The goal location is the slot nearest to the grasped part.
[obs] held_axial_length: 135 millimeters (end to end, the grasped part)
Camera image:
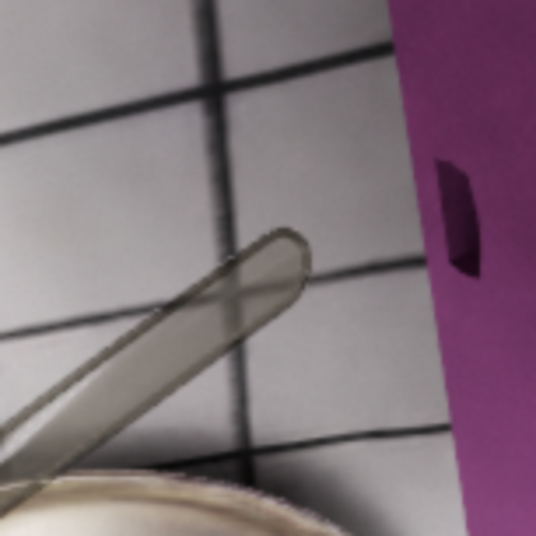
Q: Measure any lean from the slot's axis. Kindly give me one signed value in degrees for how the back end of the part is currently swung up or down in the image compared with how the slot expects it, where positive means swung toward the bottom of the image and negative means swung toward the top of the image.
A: +9°
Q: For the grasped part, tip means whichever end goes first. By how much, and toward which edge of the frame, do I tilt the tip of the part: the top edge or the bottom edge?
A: 9° toward the bottom edge
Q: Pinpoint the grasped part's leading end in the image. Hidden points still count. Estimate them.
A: (310, 248)
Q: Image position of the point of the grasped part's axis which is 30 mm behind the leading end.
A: (94, 404)
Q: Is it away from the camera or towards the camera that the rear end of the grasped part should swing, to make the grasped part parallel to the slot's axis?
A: away
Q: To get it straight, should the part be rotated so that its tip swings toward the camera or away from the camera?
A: Toward the camera
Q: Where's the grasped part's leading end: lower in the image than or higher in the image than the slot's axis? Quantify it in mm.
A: higher, 5 mm
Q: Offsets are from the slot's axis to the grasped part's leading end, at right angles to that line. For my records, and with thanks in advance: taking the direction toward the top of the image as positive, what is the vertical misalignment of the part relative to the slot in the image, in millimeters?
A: +5 mm
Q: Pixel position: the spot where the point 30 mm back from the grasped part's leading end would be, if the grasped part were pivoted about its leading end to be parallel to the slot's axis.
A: (64, 371)
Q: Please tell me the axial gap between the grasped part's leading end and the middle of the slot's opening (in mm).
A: 15 mm
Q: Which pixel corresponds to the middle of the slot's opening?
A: (460, 222)
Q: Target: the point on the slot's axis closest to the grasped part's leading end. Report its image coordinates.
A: (332, 286)
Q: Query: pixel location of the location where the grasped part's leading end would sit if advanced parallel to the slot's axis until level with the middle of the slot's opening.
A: (437, 184)
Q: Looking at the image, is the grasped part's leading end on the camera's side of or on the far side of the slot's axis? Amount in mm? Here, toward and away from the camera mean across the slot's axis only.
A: 0 mm
